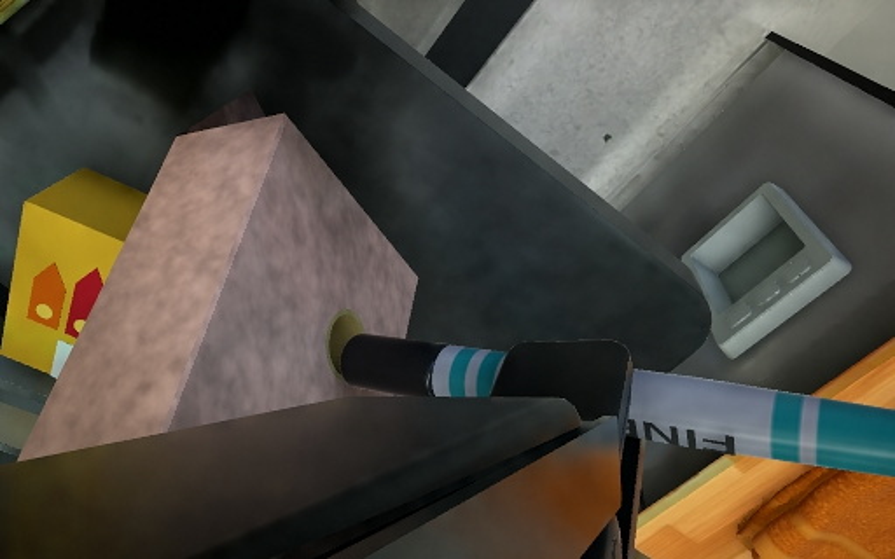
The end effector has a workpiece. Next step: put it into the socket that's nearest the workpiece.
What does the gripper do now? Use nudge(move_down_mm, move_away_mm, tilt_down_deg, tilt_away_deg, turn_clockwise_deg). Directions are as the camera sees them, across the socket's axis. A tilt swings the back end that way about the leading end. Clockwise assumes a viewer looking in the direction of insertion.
nudge(-3.4, 4.6, -7, 9, 0)
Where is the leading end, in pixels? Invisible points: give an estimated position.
x=355, y=359
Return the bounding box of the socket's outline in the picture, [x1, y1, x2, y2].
[329, 314, 363, 376]
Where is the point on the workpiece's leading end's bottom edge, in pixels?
x=352, y=386
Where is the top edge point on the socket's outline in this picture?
x=346, y=314
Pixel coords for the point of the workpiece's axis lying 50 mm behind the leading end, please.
x=556, y=390
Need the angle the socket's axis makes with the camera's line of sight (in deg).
57°
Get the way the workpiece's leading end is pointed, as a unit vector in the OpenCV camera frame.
[-0.83, -0.04, 0.56]
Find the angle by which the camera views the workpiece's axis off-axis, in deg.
48°
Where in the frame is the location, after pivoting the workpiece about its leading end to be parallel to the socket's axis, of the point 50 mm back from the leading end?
x=571, y=355
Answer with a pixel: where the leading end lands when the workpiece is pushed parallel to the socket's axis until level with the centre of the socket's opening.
x=336, y=360
